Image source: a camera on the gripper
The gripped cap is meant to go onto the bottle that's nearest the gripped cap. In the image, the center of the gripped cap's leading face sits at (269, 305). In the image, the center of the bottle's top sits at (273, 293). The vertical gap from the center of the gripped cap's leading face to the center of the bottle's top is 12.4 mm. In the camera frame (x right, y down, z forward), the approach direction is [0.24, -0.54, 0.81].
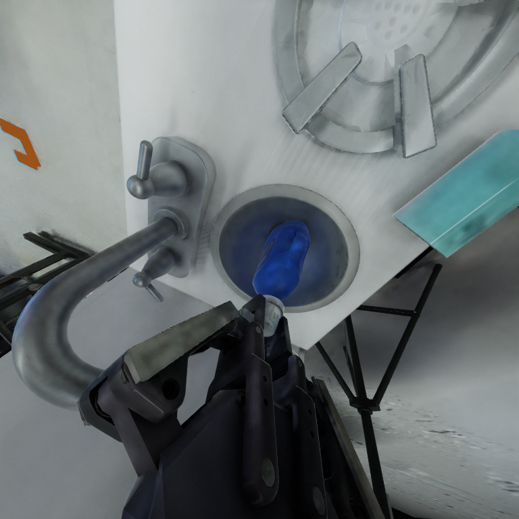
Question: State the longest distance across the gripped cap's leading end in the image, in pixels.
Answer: 30
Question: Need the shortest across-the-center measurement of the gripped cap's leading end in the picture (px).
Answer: 19
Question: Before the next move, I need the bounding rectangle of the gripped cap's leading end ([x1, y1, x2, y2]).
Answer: [255, 294, 284, 315]
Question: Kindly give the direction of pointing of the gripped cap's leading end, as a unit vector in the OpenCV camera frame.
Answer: [0.28, -0.55, 0.79]
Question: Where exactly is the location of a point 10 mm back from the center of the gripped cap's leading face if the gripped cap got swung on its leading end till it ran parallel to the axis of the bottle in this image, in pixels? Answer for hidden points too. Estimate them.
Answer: (267, 314)
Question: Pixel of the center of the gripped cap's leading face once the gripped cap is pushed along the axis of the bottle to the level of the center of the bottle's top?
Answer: (272, 295)
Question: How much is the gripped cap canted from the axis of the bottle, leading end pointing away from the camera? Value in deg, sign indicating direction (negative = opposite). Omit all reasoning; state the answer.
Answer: -2
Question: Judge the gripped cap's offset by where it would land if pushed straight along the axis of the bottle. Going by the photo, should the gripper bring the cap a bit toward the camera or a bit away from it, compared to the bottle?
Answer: A bit toward the camera, 2.9 mm.
